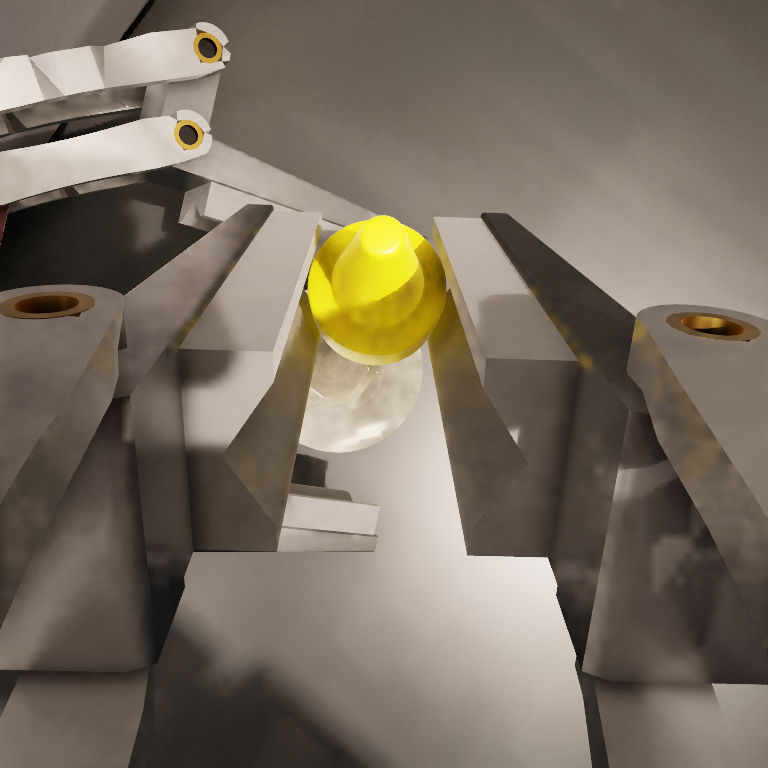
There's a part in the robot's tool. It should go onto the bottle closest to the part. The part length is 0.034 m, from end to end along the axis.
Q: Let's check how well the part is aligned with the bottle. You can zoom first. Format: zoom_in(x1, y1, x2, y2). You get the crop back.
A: zoom_in(210, 100, 540, 430)
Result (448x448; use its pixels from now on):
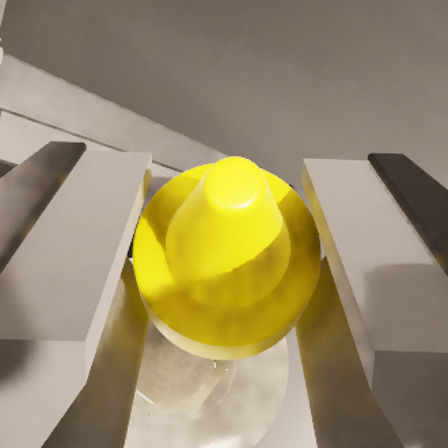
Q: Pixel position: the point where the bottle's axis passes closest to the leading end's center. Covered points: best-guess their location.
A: (163, 351)
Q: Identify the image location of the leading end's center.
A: (224, 276)
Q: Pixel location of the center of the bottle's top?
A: (164, 353)
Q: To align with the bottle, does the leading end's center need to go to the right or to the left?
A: left
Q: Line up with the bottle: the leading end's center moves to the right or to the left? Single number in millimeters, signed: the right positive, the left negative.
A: -7
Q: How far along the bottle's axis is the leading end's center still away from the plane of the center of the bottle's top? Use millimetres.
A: Hard to tell when looking along the axis: about 0 to 7 mm. A look from the side would help.
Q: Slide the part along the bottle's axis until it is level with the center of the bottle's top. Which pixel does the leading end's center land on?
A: (223, 280)
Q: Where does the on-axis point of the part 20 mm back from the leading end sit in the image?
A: (230, 229)
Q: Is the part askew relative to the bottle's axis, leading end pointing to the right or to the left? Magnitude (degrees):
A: 0°
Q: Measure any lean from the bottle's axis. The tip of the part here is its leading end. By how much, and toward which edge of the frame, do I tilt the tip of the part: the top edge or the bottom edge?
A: 7° toward the top edge
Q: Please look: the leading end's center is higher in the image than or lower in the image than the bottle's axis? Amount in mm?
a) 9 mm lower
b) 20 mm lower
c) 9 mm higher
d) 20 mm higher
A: c
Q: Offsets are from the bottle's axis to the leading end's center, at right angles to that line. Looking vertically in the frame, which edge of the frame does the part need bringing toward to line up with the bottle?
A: The bottom edge
